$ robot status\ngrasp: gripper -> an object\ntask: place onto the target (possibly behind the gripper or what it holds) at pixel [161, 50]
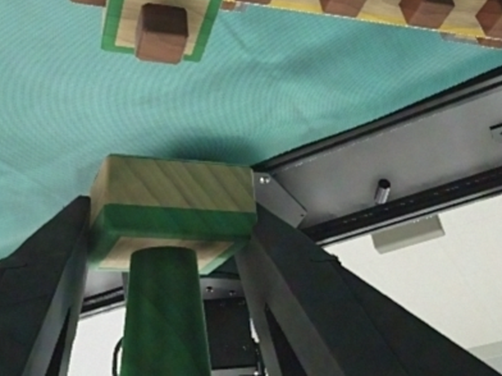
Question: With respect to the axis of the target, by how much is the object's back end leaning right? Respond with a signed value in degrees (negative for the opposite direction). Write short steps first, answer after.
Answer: Leading end at (162, 184)
30 mm back along its center line: (164, 327)
If it were straight, that would be at (166, 319)
The difference has a component of 1.9 px left
At about 5.12 px/mm, that's 1.9 / 5.12 = 0.4 mm
Its back end leans asin(0.4 / 30) = 1° that way, so its leading end points right
Answer: -1
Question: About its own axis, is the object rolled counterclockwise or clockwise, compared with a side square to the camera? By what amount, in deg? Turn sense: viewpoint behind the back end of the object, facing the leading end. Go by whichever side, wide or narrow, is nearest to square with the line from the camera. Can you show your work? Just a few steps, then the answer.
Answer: Across its leading end, its midline runs from (92, 179) to (228, 189)
Square to the camera, that would run from (92, 186) to (232, 182)
So it's rolled about 16° clockwise
Answer: 16 degrees clockwise
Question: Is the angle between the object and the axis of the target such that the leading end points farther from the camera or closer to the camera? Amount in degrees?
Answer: 11 degrees closer
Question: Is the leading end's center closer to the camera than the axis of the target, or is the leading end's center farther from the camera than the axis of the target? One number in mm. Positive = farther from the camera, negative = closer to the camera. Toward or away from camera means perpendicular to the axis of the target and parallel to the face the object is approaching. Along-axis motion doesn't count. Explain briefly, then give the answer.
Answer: Leading end at (162, 184), target at (161, 50)
Gap along the axis ≈ 44.4 mm
Pushed straight on, it lands at (159, 44)
Its miss has a component of 5.3 px closer to the camera
Scale that way ≈ 2.54 px/mm
Offset = 5.3 / 2.54 = 2.1 mm
Answer: -2.1
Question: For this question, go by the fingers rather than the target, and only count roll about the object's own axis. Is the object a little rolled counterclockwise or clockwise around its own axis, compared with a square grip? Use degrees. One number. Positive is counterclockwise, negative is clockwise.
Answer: -13
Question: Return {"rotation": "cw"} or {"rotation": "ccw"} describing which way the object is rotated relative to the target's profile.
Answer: {"rotation": "cw"}
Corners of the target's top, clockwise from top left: (143, 30), (189, 36), (179, 67), (135, 62)
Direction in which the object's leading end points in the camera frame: [-0.05, -0.85, 0.52]
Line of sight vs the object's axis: 69 degrees
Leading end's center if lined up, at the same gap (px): (166, 189)
